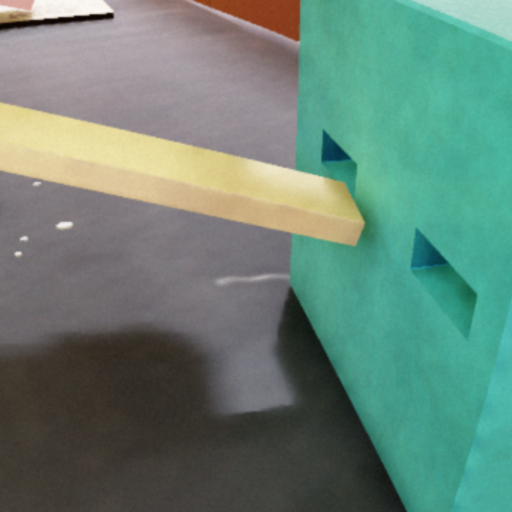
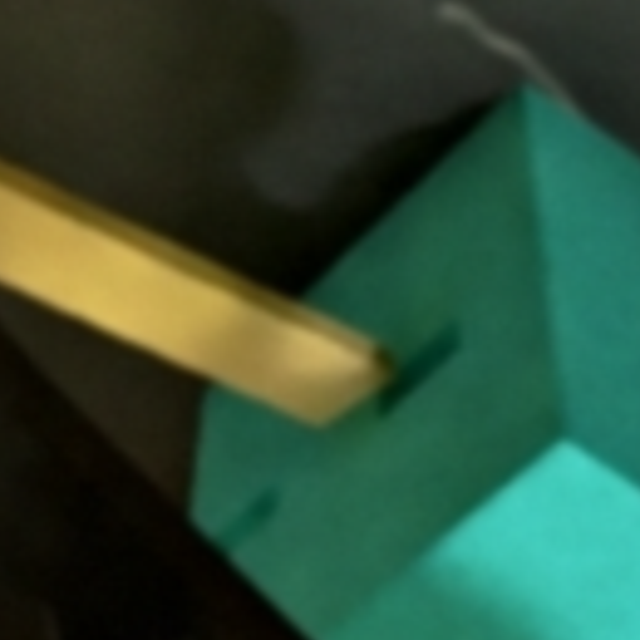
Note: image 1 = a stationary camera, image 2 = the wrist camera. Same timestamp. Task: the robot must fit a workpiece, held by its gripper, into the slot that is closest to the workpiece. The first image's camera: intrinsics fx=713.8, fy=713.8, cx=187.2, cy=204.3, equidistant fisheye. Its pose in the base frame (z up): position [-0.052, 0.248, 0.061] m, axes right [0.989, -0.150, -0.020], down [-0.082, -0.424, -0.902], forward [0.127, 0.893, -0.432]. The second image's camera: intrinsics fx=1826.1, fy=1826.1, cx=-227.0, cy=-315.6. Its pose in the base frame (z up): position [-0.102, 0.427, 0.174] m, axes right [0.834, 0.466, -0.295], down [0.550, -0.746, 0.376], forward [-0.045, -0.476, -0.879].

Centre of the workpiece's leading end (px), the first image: x=352, y=213
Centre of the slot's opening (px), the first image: x=337, y=163
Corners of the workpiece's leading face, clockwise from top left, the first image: x=344, y=182, x=370, y=224, x=360, y=247, x=335, y=204
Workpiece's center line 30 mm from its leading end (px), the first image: x=93, y=154
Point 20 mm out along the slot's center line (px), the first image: x=176, y=175
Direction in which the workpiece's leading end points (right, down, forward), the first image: [0.96, 0.21, 0.19]
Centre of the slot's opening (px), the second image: x=418, y=368
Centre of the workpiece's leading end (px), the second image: x=357, y=390
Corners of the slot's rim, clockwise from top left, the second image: x=377, y=387, x=459, y=313, x=461, y=348, x=377, y=422
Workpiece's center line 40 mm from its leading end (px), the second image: x=25, y=231
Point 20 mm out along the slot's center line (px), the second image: x=240, y=250
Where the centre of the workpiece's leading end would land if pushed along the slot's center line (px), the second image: x=365, y=395
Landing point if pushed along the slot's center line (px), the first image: x=359, y=212
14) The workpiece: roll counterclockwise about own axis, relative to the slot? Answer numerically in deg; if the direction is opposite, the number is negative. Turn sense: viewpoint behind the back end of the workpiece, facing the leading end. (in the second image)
-2
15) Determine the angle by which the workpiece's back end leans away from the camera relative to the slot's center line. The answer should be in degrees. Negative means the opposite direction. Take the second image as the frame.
-16
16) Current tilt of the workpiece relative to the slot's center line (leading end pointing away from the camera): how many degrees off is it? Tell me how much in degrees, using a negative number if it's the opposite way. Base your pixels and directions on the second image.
16
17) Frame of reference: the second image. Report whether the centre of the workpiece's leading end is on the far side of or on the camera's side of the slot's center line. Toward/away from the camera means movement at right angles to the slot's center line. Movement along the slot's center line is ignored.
Far side
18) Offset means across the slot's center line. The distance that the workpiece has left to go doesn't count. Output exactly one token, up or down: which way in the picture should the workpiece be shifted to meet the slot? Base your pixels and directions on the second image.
up
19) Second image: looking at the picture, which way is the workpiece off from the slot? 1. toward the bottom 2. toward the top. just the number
1
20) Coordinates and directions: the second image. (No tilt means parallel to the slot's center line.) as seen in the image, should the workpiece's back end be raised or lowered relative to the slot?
it should be raised.
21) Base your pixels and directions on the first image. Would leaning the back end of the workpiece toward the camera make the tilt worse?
Yes
